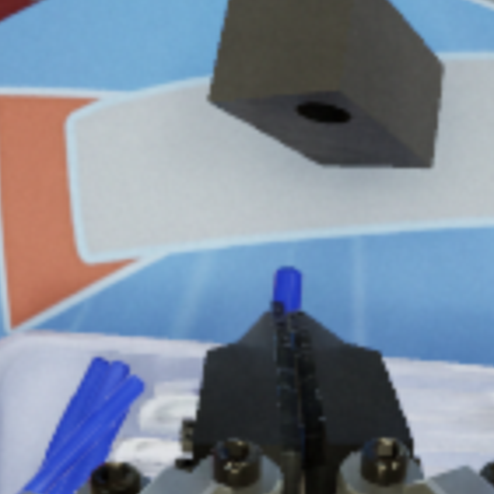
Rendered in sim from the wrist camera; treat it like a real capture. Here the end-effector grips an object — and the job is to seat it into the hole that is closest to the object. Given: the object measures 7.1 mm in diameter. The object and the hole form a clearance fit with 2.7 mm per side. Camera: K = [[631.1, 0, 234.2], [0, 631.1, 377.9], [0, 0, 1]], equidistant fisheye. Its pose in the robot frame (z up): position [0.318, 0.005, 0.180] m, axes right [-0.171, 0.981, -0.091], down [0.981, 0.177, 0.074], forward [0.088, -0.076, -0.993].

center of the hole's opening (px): (323, 113)
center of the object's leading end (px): (289, 267)
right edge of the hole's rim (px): (352, 118)
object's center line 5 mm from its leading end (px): (287, 291)
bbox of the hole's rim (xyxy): [295, 102, 351, 123]
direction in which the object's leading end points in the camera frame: [0.08, -0.99, -0.09]
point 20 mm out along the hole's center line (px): (309, 199)
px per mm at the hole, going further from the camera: 1.5
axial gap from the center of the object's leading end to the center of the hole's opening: 35.7 mm
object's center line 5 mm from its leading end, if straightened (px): (285, 291)
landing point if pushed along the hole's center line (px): (315, 109)
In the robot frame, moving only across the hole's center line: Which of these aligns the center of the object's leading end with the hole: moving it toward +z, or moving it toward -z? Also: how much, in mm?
Unclear from this view: probably between 6.0 mm -z and 5.0 mm +z. I'd look again from closer, or from another side.
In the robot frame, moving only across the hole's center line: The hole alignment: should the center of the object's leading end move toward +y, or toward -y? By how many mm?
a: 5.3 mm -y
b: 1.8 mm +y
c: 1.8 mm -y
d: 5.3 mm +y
b
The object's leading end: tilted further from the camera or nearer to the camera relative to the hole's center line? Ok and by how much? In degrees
Can't tell exactly from this view: somewhere between 20.0 degrees nearer and 9.0 degrees further. I'd look again from closer, or from another side.
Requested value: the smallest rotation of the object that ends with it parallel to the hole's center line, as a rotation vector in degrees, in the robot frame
[0, -1, -5]
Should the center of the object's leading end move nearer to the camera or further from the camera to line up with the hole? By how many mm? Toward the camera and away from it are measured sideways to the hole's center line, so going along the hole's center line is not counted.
Hard to tell from this view: somewhere between 6.0 mm nearer and 4.0 mm further. I'd look again from closer, or from another side.
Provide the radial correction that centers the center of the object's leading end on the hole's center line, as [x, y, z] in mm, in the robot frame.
[0.0, 1.8, -1.7]
